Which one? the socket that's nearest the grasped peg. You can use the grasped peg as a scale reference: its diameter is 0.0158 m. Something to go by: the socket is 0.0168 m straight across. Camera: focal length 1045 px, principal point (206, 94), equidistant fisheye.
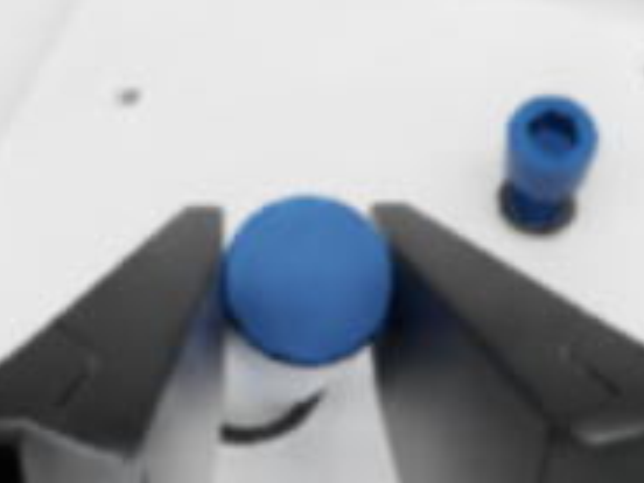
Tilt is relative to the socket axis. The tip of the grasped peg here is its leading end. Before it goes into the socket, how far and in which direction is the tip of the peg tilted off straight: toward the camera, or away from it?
16° away from the camera
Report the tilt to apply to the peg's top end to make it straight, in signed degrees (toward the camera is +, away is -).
-16°
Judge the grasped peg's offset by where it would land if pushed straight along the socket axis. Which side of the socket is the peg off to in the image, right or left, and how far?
Right, 5.2 mm
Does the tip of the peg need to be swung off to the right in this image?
Yes.
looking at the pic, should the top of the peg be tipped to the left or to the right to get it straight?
left
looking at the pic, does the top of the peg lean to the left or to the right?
right
